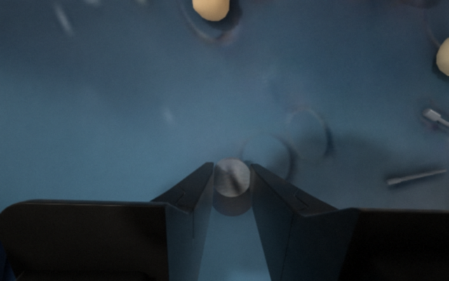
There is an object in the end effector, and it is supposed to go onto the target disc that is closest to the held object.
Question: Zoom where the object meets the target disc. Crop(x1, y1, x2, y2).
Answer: crop(150, 100, 320, 270)
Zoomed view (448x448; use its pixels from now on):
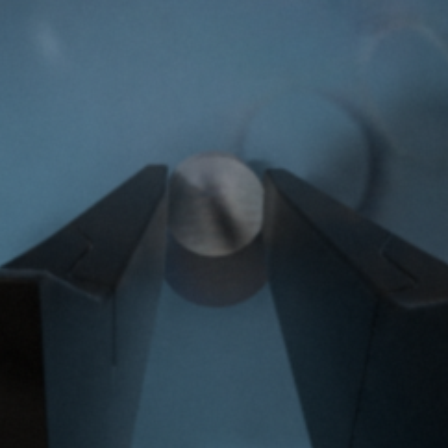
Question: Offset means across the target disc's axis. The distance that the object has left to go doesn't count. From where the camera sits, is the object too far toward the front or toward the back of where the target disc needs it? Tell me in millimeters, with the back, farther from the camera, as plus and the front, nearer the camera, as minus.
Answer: -17.3 mm
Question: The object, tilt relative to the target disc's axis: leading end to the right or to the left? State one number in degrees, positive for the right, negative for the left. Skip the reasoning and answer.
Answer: 0
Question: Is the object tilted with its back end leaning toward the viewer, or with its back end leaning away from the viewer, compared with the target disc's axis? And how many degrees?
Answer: away, 2°
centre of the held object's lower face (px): [213, 198]
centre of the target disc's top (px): [217, 248]
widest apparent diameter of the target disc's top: 124 px
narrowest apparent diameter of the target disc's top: 119 px
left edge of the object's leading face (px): [165, 208]
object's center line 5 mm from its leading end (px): [214, 205]
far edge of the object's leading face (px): [222, 244]
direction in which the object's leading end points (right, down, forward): [-0.04, -0.12, 0.99]
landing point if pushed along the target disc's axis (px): [208, 178]
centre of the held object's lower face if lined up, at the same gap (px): [223, 279]
